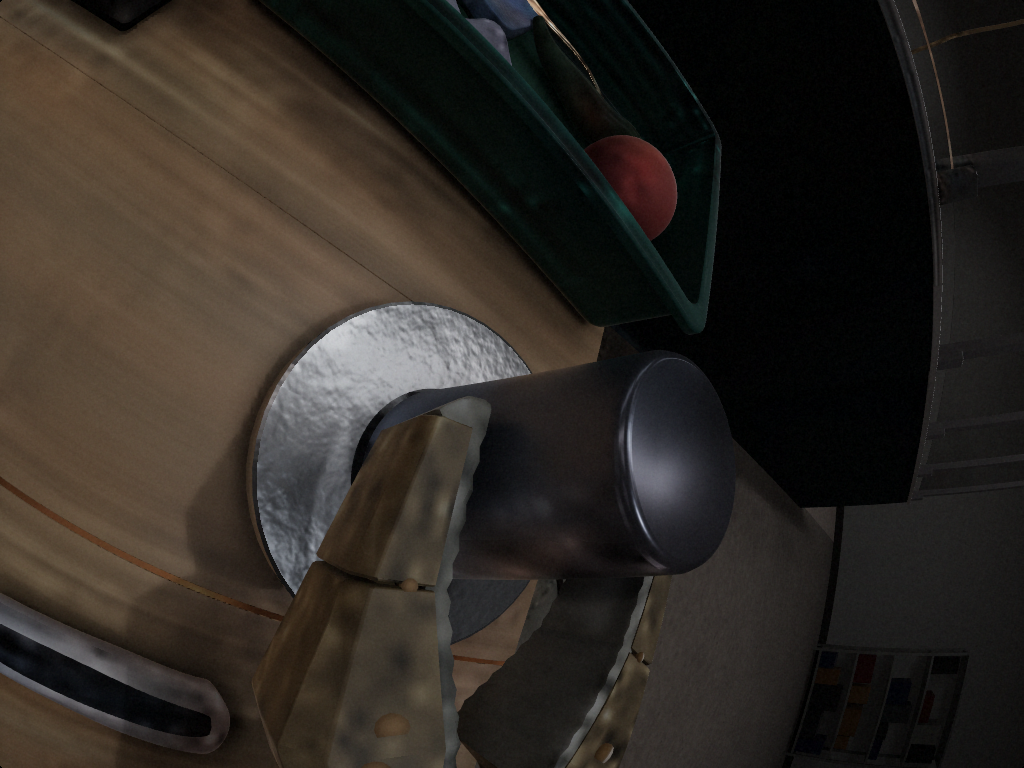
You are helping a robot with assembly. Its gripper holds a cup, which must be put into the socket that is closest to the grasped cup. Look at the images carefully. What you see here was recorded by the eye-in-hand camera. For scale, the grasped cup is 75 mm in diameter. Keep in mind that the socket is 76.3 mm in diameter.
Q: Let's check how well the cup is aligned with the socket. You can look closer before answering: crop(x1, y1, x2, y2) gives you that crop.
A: crop(230, 208, 790, 768)
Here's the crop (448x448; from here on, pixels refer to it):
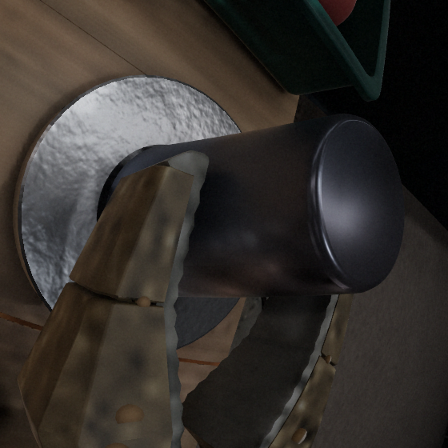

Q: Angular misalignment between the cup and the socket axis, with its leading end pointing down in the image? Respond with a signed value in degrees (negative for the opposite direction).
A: 5

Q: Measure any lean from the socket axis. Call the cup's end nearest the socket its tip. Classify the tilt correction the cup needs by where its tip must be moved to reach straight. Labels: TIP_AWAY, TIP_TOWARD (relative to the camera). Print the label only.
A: TIP_TOWARD

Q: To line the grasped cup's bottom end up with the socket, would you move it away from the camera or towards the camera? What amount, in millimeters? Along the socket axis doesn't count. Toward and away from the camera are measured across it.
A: 0.1 mm away
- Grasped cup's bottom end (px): (178, 220)
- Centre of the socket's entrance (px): (166, 218)
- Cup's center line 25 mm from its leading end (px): (206, 218)
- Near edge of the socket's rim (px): (97, 208)
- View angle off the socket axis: 32 deg
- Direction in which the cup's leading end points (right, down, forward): [-0.60, 0.22, 0.77]
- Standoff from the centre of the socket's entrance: 10.9 mm
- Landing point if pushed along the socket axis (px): (166, 219)
